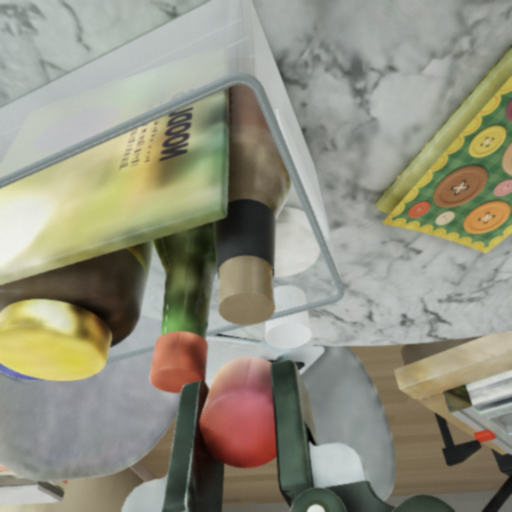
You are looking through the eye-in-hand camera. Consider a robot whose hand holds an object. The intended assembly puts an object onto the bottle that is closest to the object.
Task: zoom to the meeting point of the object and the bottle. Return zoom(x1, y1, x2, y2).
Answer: zoom(110, 140, 410, 440)
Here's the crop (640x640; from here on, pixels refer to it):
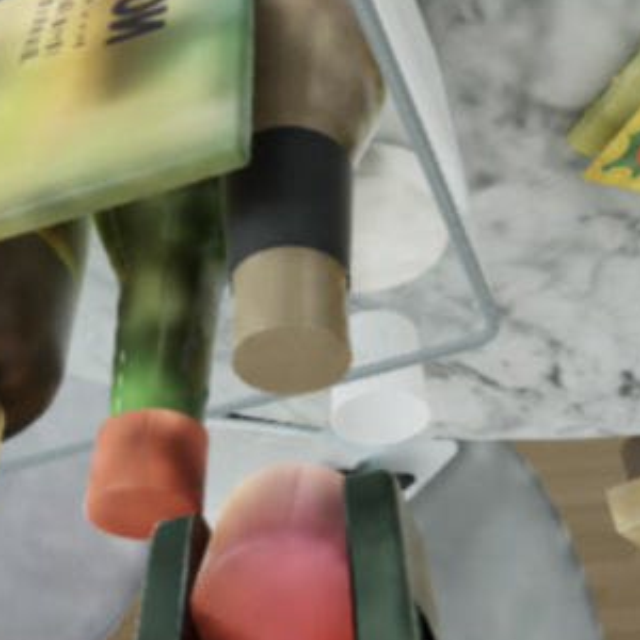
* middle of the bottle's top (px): [291, 362]
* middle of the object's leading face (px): [298, 536]
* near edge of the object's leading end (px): [302, 460]
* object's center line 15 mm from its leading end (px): [290, 602]
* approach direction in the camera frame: [-0.03, -0.73, 0.68]
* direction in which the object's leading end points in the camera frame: [0.06, -0.26, 0.96]
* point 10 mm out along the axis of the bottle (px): [292, 411]
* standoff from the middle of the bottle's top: 31.8 mm
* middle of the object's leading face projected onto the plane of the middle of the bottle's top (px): [295, 361]

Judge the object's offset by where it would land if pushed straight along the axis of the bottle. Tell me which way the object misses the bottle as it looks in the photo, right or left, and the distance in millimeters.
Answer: Right, 0.7 millimeters

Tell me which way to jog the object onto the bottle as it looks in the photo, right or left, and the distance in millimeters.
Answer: Left, 0.7 millimeters

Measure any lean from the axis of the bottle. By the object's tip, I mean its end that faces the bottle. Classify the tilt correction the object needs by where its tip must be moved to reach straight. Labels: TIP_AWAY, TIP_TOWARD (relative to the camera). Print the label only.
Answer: TIP_TOWARD

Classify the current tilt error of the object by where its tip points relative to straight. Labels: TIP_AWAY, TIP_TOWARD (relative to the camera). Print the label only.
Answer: TIP_AWAY

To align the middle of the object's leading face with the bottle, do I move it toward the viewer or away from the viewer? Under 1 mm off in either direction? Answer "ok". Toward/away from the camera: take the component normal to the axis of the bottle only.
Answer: ok

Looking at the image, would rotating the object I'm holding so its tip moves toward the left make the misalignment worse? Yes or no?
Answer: No

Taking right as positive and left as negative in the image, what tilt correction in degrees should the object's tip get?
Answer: -5°
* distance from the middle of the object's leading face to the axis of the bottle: 0.7 mm
